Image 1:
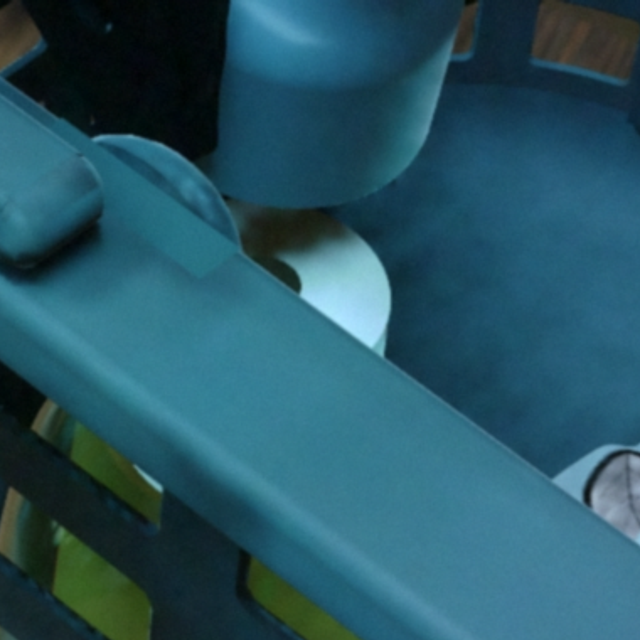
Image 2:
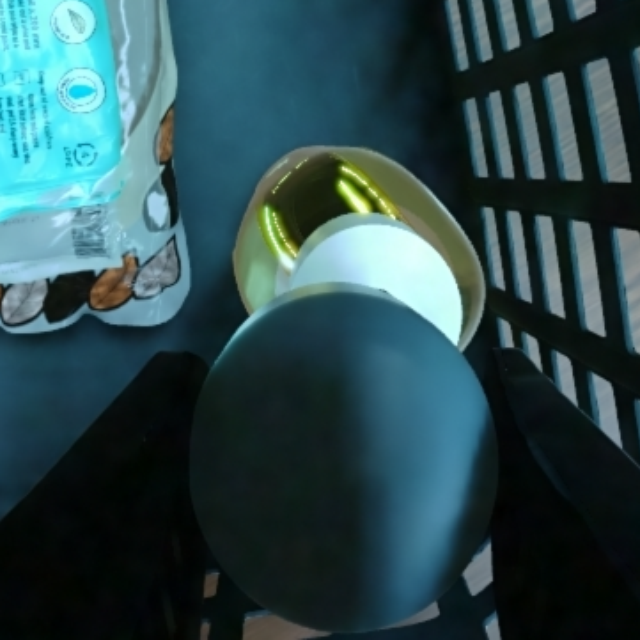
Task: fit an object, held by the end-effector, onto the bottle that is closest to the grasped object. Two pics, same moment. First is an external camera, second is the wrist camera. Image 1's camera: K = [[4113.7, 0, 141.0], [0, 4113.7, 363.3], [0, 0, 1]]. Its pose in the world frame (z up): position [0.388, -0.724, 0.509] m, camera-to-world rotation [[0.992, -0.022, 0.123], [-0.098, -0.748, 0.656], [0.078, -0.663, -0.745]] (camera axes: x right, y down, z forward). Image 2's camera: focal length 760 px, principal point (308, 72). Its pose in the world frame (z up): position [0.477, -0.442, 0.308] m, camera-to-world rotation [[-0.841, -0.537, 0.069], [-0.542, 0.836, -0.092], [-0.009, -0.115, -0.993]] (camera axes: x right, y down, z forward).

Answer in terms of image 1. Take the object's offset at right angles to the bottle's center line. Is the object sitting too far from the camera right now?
Yes

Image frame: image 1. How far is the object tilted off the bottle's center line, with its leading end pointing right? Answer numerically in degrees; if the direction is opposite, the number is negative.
-5

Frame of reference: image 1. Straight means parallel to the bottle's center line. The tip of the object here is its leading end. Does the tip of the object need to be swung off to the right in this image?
Yes.

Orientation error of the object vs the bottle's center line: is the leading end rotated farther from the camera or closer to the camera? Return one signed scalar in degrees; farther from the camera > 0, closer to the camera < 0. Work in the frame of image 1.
5

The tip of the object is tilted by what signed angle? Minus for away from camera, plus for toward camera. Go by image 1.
-5°
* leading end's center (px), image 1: (275, 83)
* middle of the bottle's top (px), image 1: (265, 283)
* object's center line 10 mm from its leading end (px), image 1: (292, 23)
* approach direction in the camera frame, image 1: [-0.08, 0.66, 0.74]
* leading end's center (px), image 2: (336, 415)
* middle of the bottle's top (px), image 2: (374, 314)
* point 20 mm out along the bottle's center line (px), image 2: (386, 344)
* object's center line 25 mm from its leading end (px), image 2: (345, 467)
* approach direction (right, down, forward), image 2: [0.01, 0.11, 0.99]
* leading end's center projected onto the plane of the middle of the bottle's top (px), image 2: (333, 374)
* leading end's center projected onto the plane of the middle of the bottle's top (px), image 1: (258, 207)

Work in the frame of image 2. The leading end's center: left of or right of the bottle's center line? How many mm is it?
left, 6.6 mm

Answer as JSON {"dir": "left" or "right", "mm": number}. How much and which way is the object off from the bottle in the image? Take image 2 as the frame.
{"dir": "left", "mm": 6.6}
